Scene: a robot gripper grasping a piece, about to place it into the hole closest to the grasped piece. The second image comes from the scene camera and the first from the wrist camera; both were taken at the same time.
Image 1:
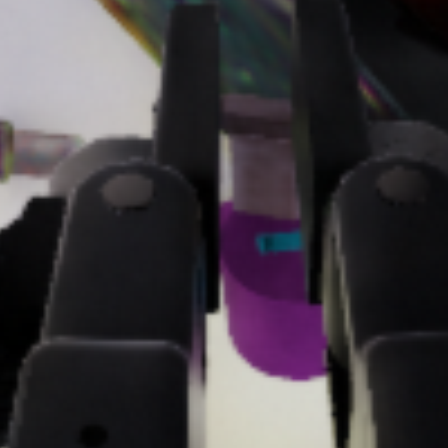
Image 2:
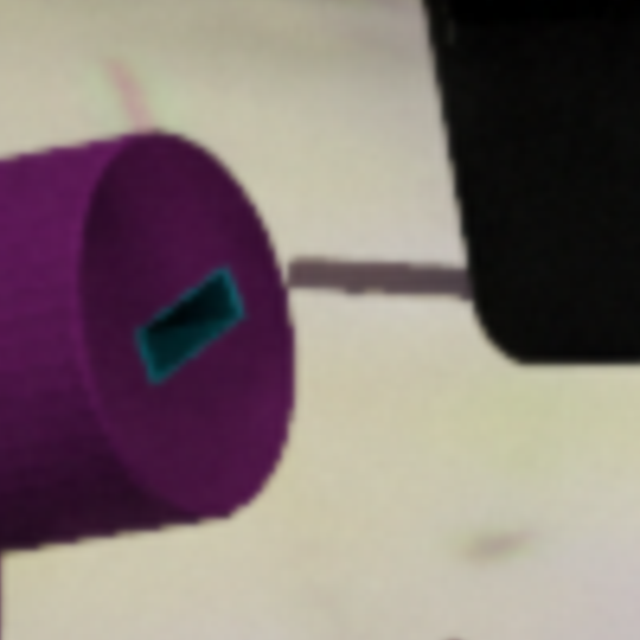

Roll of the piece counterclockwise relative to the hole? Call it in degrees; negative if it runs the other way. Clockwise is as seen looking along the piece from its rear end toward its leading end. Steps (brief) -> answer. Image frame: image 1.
Across its leading end, its midline runs from (234, 208) to (297, 218)
Matched to the hole, that would run from (232, 216) to (298, 210)
So it's rolled about 24° clockwise
=> -24
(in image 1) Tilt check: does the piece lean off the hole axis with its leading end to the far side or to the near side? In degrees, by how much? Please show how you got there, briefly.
Leading end at (265, 213)
20 mm back along its center line: (262, 102)
If it were straight, that would be at (260, 119)
The difference has a component of 19.4 px to the far side
At about 4.88 px/mm, that's 19.4 / 4.88 = 4.0 mm
Its rear end leans asin(4.0 / 20) = 12° that way, so its leading end points to the near side
=> 12° to the near side
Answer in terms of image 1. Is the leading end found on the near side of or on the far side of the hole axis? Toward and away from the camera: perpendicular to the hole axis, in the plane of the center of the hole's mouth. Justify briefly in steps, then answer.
Image 1: leading end at (265, 213), hole at (298, 239)
Image 2: leading end at (327, 277), hole at (190, 324)
Let g be the gap along the axis, d the offset away from image 1's camera, and s the offset to the right in image 1
s ≈ -4.9 mm
In image 1 it looks 4.2 mm out along the axis: 0.63 g + 0.78 d + 0.02 s = 4.2
In image 2 it looks -1.5 mm across the axis (down is positive): 0.99 d + 0.16 s = -1.5
Solving: g = 7.7 mm, d = -0.7 mm
=> near side
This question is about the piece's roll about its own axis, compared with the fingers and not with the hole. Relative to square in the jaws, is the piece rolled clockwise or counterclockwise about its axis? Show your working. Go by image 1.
Across its leading end, its midline runs from (234, 208) to (297, 218)
Square in the fingers, that would run from (232, 214) to (298, 211)
So it's rolled about 19° clockwise
=> clockwise
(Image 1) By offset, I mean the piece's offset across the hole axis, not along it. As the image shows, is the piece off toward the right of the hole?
No
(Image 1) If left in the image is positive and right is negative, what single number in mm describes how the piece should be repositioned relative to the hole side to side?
-4.9 mm
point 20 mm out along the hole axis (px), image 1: (296, 153)
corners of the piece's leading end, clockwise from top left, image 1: (236, 204), (299, 214), (295, 222), (232, 211)
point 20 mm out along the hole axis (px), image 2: (459, 277)
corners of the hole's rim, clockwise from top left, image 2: (140, 332), (222, 271), (238, 316), (157, 379)
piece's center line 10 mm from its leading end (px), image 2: (465, 284)
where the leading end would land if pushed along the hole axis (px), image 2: (225, 295)
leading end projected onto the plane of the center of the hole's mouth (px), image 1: (267, 244)
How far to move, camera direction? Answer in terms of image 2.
4.7 mm toward the camera.
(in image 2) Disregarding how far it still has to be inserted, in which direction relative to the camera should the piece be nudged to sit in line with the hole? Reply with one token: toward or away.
toward
